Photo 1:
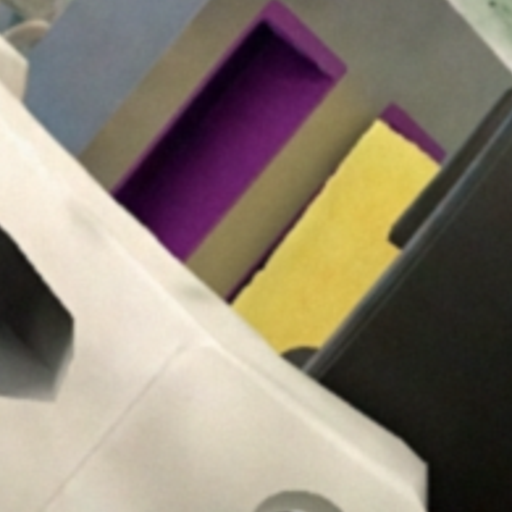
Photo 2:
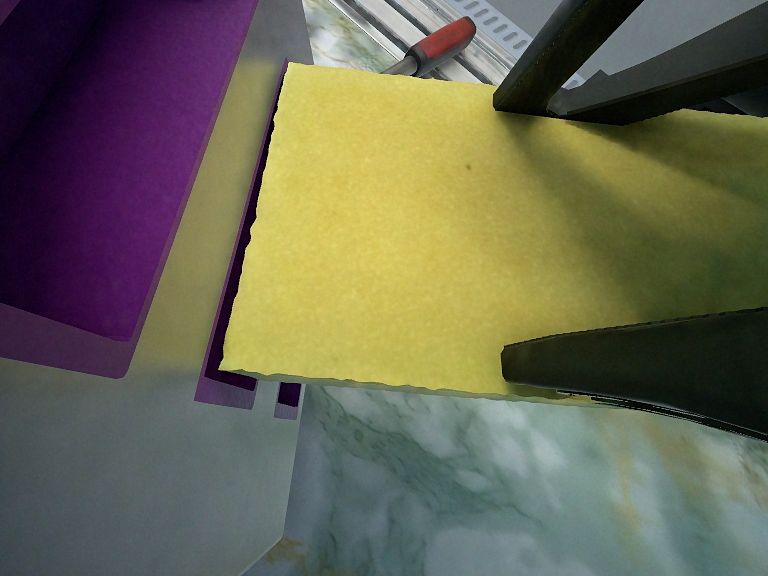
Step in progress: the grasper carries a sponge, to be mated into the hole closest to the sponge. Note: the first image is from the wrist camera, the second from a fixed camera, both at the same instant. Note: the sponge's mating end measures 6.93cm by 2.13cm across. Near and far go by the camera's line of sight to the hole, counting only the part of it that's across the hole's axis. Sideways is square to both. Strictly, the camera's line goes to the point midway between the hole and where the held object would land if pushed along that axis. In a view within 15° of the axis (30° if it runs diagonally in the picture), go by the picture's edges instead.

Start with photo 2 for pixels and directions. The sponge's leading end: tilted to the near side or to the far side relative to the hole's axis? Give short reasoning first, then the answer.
If it were straight, the sponge would be seen about 70° from end-on
It's seen about 73° from end-on
Its rear end leans 73 - 70 = 3° to the far side, so its leading end points to the near side
So: near side
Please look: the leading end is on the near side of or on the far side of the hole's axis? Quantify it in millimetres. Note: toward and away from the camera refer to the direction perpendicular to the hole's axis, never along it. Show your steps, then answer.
Photo 2: leading end at (270, 216), hole at (269, 223)
Photo 1: leading end at (307, 256), hole at (310, 259)
Let g be the gap along the axis, d the offset away from photo 2's camera, and s the offset downward in photo 2
s ≈ -1.6 mm
In photo 2 it looks 0.1 mm out along the axis: 0.94 g + 0.35 d = 0.1
In photo 1 it looks 0.0 mm across the axis (right is positive): 0.73 d - 0.68 s = 0.0
Solving: g = 0.7 mm, d = -1.5 mm
So: 1.5 mm to the near side
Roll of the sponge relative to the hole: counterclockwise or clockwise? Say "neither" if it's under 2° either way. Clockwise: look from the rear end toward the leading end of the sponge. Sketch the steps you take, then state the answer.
Across its leading end, its midline runs from (236, 376) to (295, 99)
Matched to the hole, that would run from (232, 374) to (296, 105)
So it's rolled about 3° counterclockwise
So: counterclockwise
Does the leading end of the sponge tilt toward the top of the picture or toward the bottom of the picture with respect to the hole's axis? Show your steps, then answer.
Leading end at (270, 216)
50 mm back along its center line: (495, 237)
If it were straight, that would be at (500, 228)
The difference has a component of 9.6 px toward the bottom of the picture
At about 4.65 px/mm, that's 9.6 / 4.65 = 2.1 mm
Its rear end leans asin(2.1 / 50) = 2° that way, so its leading end points toward the top of the picture
So: up
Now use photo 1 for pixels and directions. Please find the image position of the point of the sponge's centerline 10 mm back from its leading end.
(331, 282)
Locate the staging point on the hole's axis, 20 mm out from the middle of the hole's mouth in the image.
(356, 312)
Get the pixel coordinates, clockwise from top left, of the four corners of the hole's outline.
(383, 116), (437, 161), (244, 381), (176, 355)
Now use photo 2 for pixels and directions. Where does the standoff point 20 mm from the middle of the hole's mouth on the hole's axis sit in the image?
(358, 228)
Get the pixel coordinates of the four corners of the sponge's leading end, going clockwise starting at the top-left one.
(287, 59), (301, 131), (252, 381), (213, 368)
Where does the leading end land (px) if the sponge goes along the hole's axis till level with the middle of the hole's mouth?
(267, 216)
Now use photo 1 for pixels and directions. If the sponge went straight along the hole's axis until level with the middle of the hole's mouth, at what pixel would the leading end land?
(305, 254)
